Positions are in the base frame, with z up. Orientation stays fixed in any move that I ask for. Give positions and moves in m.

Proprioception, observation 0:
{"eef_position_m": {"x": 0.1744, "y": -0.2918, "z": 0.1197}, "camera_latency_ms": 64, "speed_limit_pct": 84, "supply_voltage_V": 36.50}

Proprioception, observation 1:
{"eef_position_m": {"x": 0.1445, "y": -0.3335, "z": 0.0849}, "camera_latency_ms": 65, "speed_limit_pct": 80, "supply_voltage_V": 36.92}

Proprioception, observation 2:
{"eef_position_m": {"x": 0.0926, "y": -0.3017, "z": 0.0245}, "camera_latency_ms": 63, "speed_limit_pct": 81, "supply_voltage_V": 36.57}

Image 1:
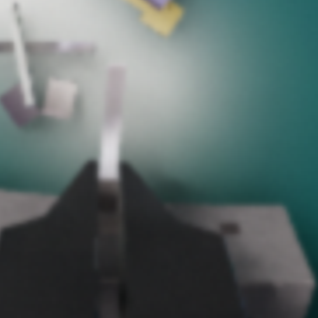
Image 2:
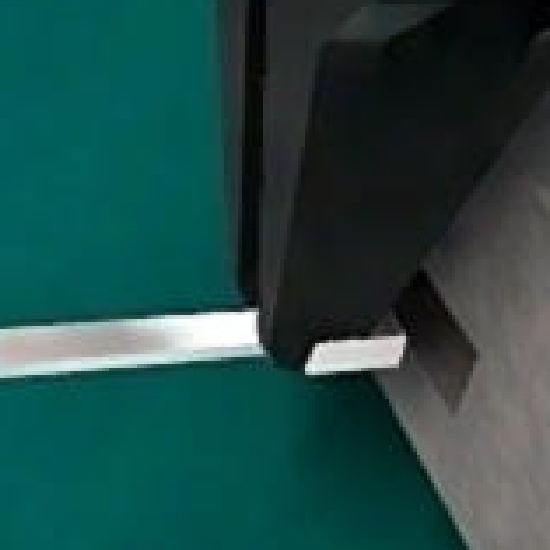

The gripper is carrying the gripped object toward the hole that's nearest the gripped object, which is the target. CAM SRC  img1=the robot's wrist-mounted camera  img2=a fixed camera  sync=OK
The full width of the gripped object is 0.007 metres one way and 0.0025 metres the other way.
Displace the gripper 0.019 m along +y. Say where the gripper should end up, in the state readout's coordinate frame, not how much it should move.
{"x": 0.0926, "y": -0.2827, "z": 0.0245}

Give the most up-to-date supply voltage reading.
36.57 V
